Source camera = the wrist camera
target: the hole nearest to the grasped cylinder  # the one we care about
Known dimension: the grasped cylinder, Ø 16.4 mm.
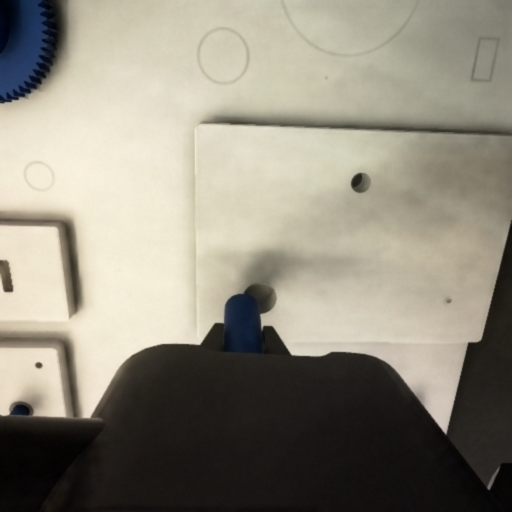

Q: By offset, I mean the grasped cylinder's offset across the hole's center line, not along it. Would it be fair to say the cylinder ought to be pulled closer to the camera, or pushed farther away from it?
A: pushed
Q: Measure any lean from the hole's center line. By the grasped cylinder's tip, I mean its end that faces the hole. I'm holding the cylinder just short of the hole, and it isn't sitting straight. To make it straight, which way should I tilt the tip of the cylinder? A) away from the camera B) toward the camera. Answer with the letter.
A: A
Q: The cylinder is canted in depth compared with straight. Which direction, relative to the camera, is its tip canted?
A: Toward the camera
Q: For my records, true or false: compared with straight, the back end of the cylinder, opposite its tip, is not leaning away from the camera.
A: False
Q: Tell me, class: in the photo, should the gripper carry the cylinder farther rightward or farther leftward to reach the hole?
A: It should carry it farther rightward.
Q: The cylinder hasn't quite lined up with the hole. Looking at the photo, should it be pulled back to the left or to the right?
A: It should be pulled back to the right.
